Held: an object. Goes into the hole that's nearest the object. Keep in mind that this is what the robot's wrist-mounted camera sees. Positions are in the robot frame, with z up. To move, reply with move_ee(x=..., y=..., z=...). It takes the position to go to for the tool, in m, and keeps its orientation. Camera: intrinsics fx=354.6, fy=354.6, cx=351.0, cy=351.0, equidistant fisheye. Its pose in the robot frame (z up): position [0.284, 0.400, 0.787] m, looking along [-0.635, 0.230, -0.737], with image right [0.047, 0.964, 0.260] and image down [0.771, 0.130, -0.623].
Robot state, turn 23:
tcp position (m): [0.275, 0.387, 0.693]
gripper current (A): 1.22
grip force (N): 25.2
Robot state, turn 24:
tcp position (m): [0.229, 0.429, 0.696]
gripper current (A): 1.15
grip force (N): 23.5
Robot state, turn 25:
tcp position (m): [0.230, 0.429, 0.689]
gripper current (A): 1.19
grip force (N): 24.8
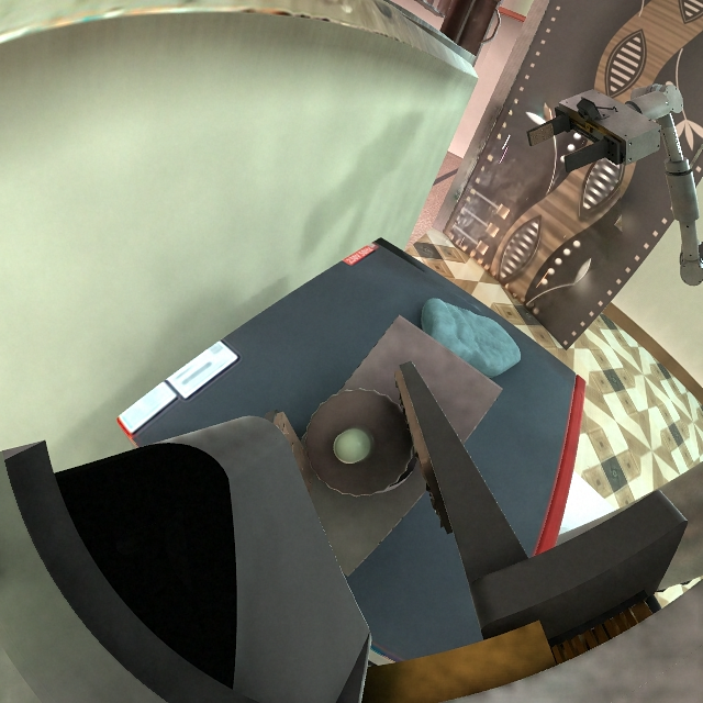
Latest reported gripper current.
1.19 A
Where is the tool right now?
[0.230, 0.429, 0.689]
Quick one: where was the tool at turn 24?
[0.229, 0.429, 0.696]
